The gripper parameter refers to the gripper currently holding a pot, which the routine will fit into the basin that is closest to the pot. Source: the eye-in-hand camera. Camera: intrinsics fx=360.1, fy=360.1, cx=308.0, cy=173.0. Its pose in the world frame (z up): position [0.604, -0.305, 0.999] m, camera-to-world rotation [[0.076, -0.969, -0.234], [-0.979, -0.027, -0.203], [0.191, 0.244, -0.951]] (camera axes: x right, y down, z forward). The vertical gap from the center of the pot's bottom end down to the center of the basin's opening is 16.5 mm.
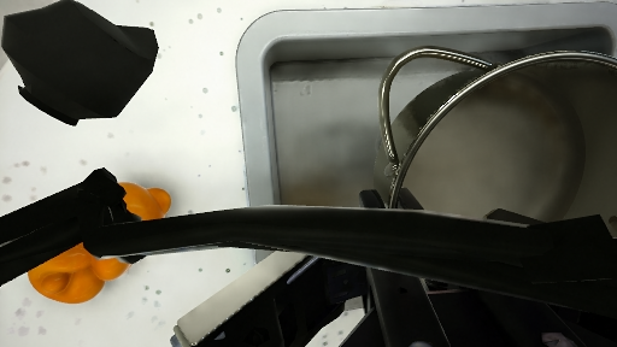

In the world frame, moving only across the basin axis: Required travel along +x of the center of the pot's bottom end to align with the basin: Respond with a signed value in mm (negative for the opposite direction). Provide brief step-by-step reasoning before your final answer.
Move down in the image ≈ 1.4 mm, along [-0.96, 0.29, 0.00]
Move farther from the camera ≈ -0.6 mm, along [-0.29, -0.96, 0.00]
x: 1.4 × -0.96 + -0.6 × -0.29 = -1.2 mm
Final answer: -1.2
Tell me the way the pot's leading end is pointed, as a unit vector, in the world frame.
[0.05, -0.12, -0.99]
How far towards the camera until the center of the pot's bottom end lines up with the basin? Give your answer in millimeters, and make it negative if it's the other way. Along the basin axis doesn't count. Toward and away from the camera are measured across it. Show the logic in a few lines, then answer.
Leading end at (467,170), basin at (449,165)
Gap along the axis ≈ 16.5 mm
Pushed straight in, it lands at (451,164)
Its miss has a component of 0.8 px farther from the camera
Scale that way ≈ 1.37 px/mm
Offset = 0.8 / 1.37 = 0.6 mm
Final answer: 0.6
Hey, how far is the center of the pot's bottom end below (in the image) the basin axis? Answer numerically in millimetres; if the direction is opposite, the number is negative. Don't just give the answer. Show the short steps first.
Leading end at (467,170), basin at (449,165)
Gap along the axis ≈ 16.5 mm
Pushed straight in, it lands at (451,164)
Its miss has a component of 2.2 px up in the image
Scale that way ≈ 1.6 px/mm
Offset = 2.2 / 1.6 = 1.4 mm
Final answer: -1.4
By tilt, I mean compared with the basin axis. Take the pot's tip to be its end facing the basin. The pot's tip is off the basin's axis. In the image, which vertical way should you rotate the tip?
Down
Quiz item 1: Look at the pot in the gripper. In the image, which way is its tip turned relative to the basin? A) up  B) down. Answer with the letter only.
A
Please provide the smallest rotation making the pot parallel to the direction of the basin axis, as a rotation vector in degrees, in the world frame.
[7, 3, 0]
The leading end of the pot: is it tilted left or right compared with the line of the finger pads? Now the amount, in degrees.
left, 4°
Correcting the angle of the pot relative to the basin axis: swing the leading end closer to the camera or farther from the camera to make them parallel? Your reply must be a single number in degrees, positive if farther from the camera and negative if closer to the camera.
-6
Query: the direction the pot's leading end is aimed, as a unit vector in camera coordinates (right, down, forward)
[-0.07, -0.29, 0.95]
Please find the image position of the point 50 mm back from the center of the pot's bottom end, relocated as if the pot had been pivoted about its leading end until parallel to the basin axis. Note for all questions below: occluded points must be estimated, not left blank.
(534,196)
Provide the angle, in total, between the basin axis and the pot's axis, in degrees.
7°
